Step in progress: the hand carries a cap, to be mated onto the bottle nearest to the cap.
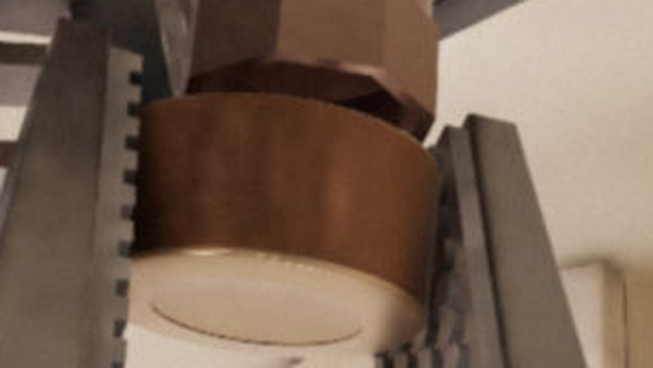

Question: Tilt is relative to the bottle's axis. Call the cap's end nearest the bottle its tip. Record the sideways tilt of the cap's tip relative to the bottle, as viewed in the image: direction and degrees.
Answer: Right, 2°

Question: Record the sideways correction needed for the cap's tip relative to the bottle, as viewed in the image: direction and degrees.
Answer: Left, 2°

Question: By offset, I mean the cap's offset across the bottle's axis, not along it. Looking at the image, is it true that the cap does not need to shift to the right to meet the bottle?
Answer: No

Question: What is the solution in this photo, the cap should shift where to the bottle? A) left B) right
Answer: B

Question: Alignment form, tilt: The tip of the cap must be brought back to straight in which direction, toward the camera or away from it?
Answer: The tip must be brought back 9° away from the camera.

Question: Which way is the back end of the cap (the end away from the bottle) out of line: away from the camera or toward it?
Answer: Away from the camera
